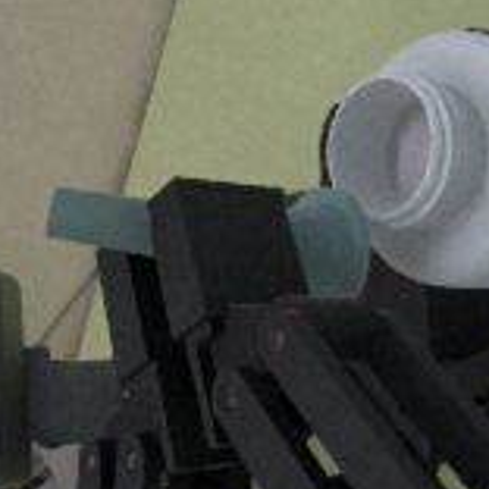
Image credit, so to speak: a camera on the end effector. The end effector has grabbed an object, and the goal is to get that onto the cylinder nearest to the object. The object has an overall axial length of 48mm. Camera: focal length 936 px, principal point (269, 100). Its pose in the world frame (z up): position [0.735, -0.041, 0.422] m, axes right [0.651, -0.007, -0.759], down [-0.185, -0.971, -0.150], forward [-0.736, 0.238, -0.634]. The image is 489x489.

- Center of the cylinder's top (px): (377, 145)
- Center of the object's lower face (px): (322, 255)
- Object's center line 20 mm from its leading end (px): (219, 238)
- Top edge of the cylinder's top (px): (385, 70)
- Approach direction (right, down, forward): [0.76, 0.15, 0.63]
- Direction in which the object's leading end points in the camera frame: [0.79, 0.22, 0.58]
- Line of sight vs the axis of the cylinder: 44°
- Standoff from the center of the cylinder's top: 0.002 m
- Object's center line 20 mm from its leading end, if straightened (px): (222, 249)
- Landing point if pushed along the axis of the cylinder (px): (330, 256)
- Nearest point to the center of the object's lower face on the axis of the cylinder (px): (369, 144)
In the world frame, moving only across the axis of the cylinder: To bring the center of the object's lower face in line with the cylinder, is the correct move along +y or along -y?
+y
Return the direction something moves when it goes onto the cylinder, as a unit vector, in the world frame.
[0.00, 0.00, -1.00]
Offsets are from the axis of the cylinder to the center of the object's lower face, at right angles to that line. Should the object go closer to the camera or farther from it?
Closer
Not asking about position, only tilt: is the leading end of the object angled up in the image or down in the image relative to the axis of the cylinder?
Down
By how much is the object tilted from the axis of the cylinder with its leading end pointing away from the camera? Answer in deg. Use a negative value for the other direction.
-4
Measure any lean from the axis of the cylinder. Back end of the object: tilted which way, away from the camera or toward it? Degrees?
Away from the camera, 4°
